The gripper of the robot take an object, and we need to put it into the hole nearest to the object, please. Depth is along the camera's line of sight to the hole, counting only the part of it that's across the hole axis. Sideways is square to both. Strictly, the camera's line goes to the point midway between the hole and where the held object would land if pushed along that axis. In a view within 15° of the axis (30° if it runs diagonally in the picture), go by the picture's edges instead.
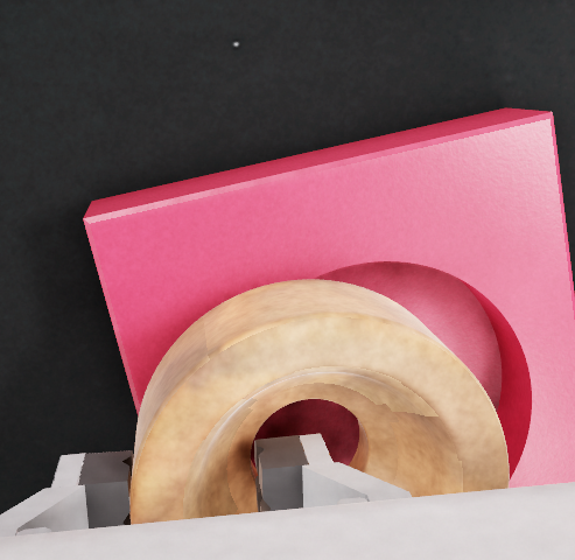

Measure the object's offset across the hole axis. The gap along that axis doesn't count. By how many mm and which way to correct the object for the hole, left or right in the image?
17 mm right
